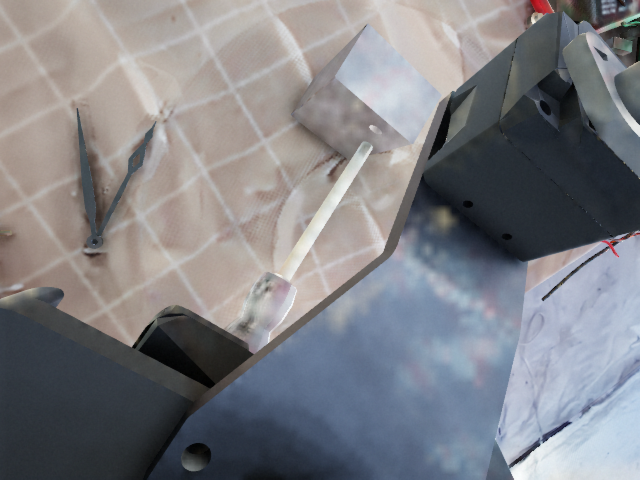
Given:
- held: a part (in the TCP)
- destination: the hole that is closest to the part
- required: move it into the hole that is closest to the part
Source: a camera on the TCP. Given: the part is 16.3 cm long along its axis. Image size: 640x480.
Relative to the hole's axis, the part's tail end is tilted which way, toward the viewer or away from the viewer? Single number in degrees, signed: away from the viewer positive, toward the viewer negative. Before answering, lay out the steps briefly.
If it were straight, the part would be seen about 68° from end-on
It's seen about 54° from end-on
Its tail end leans 68 - 54 = 14° toward the viewer, so its leading end points away from the viewer
Answer: -14
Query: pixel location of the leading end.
(367, 145)
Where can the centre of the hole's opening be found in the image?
(375, 129)
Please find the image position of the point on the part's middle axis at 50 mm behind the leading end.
(320, 225)
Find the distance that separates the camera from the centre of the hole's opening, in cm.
19.1 cm
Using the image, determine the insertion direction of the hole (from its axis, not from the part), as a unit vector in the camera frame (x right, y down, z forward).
[0.51, -0.85, 0.10]
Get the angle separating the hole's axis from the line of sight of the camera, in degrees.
65°
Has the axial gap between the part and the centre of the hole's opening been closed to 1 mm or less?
No
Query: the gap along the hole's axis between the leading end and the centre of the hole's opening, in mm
9.6 mm
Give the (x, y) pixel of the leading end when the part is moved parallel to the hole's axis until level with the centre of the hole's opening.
(376, 130)
